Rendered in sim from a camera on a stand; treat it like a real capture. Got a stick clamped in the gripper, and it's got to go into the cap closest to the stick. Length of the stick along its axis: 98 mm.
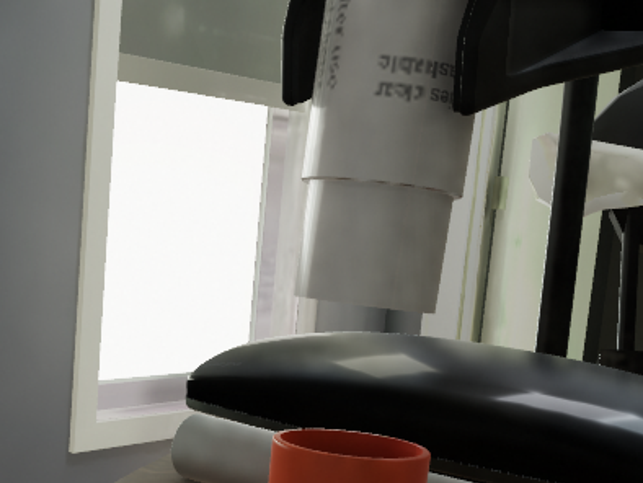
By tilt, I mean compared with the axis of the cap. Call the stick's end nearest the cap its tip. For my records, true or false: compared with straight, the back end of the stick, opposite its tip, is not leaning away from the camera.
False
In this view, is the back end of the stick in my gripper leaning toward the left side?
No
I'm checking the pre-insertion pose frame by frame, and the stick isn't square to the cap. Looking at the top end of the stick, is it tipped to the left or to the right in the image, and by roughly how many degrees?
To the right, about 2°
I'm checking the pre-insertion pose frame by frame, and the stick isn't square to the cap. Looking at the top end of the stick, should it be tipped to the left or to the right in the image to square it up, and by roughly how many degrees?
To the left, about 2°
